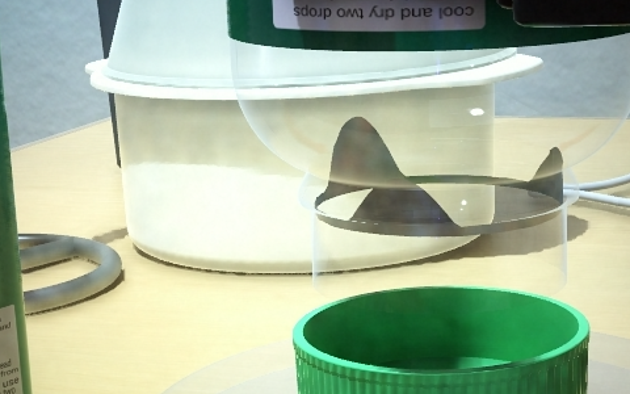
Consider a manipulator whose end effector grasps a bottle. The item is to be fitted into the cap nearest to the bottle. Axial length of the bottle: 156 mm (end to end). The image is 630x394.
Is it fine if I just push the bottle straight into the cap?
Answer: Yes. It's lined up and straight, so guide it straight in.
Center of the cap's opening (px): (439, 327)
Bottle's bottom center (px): (438, 279)
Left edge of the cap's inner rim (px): (302, 331)
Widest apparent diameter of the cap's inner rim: 277 px
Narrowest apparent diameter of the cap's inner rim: 77 px
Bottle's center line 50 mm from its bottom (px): (434, 28)
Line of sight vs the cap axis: 74°
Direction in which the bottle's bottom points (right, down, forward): [0.04, 0.97, 0.23]
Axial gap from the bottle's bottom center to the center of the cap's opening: 10 mm
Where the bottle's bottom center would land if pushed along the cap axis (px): (440, 327)
